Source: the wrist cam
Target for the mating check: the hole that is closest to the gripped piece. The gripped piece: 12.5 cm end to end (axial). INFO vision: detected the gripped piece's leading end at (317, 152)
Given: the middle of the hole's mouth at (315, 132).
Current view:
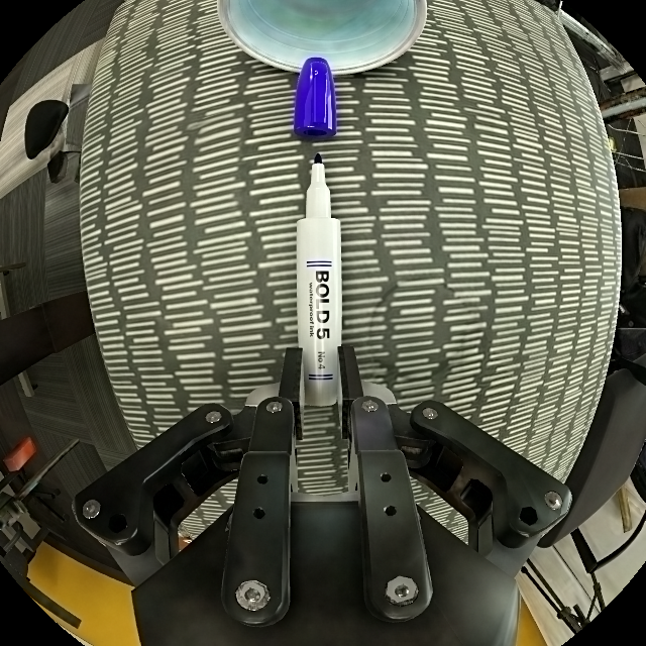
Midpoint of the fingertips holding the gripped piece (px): (320, 365)
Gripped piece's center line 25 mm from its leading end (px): (318, 196)
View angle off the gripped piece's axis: 58 degrees
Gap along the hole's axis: 13.2 mm
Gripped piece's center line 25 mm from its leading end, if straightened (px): (317, 199)
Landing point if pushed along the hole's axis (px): (318, 130)
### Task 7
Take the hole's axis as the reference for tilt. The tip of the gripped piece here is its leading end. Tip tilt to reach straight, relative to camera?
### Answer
13° toward the camera.
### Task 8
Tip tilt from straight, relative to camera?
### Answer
13° away from the camera.
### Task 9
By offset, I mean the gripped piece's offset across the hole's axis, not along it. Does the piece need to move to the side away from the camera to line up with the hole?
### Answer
Yes
